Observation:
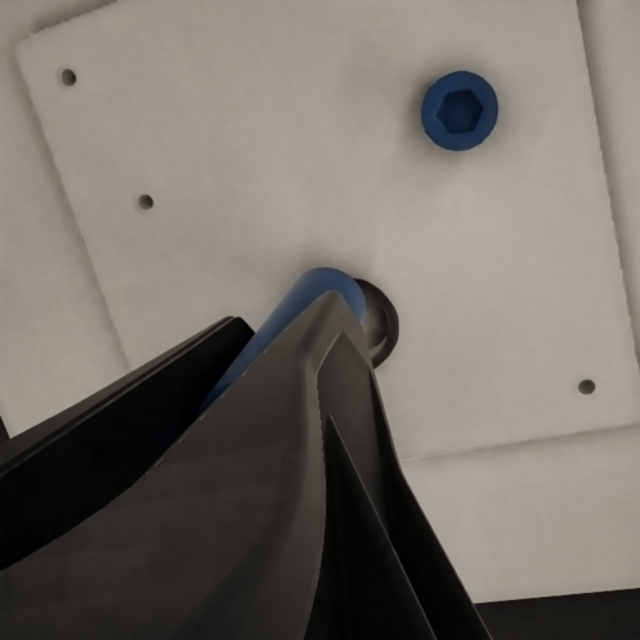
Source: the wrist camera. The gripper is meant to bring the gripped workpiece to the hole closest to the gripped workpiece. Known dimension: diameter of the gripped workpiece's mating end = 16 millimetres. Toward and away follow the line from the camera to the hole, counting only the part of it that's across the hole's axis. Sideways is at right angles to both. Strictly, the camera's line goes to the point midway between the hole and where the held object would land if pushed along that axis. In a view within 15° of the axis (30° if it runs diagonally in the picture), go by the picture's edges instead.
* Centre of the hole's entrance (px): [349, 326]
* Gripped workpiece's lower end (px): [327, 304]
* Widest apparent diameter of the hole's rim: 78 px
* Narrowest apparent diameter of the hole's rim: 73 px
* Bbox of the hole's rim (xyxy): [310, 288, 388, 363]
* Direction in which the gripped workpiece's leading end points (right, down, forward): [0.22, -0.37, 0.90]
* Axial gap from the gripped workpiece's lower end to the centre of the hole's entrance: 9 mm
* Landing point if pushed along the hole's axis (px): [335, 293]
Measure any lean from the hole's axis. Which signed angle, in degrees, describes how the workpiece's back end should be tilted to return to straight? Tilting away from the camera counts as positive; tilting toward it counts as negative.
-5.6°
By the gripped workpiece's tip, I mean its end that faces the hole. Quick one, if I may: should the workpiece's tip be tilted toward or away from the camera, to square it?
Away
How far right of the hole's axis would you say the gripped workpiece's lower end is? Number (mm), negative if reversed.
-6
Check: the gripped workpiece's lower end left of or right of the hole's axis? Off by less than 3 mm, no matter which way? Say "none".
Left
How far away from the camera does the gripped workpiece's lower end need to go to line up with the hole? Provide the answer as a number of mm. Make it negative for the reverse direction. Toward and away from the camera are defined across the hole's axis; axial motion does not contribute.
+5
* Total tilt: 5.8°
